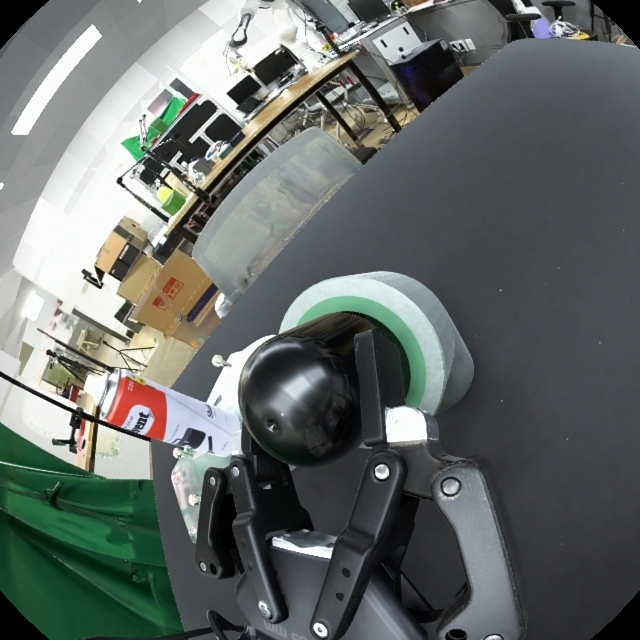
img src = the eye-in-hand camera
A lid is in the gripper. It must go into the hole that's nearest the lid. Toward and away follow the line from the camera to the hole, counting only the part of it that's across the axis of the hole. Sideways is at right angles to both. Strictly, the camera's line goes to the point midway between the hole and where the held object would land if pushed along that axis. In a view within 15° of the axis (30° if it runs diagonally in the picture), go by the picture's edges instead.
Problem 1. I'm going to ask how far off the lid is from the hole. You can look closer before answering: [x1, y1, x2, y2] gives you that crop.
[200, 180, 470, 450]
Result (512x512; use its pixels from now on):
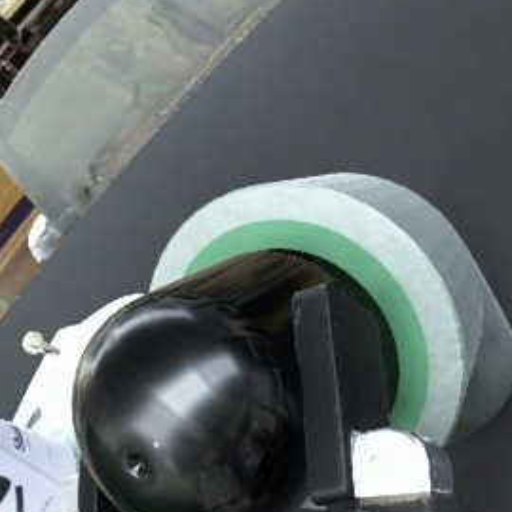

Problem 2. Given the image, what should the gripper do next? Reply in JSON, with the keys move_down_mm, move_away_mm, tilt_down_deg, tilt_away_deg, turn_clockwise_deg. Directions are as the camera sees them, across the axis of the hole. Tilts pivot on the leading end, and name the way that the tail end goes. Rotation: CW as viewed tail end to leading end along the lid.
{"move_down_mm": 3.1, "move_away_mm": -0.7, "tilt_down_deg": -1, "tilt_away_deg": 1, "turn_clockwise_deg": 0}
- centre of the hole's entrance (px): (285, 363)
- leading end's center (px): (270, 358)
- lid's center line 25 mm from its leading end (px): (219, 400)
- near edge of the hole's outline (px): (370, 294)
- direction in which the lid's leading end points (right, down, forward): [0.49, -0.20, 0.85]
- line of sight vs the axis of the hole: 33°
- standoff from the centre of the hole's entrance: 3.0 mm
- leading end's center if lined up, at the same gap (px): (280, 367)
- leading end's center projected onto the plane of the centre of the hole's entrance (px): (276, 354)
